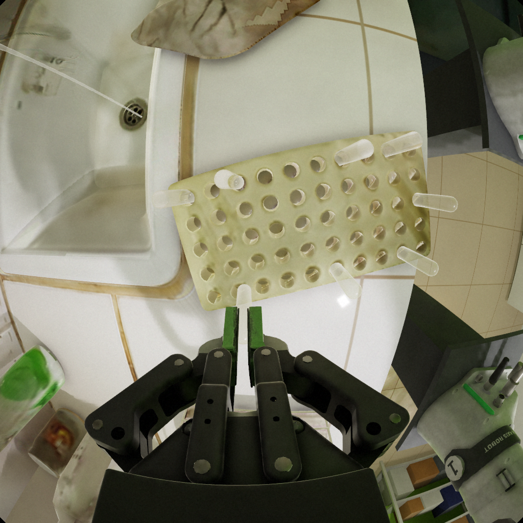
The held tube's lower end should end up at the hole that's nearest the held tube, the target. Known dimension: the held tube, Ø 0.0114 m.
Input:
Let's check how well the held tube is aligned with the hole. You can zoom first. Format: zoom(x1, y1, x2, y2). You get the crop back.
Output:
zoom(190, 250, 290, 350)
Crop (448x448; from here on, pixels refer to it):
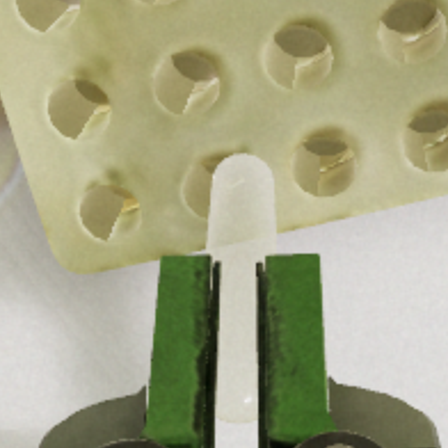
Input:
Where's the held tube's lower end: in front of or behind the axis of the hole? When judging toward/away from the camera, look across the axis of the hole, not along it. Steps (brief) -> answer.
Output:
Leading end at (242, 181), hole at (215, 191)
Gap along the axis ≈ 3.4 mm
Pushed straight in, it lands at (244, 174)
Its miss has a component of 23.3 px toward the viewer
Scale that way ≈ 4.89 px/mm
Offset = 23.3 / 4.89 = 4.8 mm
So: in front
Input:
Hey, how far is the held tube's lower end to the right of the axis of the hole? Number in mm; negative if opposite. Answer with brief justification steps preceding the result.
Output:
Leading end at (242, 181), hole at (215, 191)
Gap along the axis ≈ 3.4 mm
Pushed straight in, it lands at (244, 174)
Its miss has a component of 24.5 px to the right
Scale that way ≈ 5.35 px/mm
Offset = 24.5 / 5.35 = 4.6 mm
So: +4.6
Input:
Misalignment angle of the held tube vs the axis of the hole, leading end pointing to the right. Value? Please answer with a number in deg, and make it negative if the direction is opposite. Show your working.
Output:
Leading end at (242, 181)
50 mm back along its center line: (239, 318)
If it were straight, that would be at (213, 315)
The difference has a component of 26.6 px to the right
At about 7.0 px/mm, that's 26.6 / 7.0 = 3.8 mm
Its tail end leans asin(3.8 / 50) = 4° that way, so its leading end points to the left
So: -4
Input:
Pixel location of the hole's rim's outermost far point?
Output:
(207, 219)
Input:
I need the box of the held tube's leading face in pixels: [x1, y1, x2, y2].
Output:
[212, 152, 273, 209]
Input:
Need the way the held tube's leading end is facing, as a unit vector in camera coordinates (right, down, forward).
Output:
[-0.05, -0.29, 0.96]
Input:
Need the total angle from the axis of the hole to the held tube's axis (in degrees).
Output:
4
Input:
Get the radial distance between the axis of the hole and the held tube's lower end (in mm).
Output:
6.6
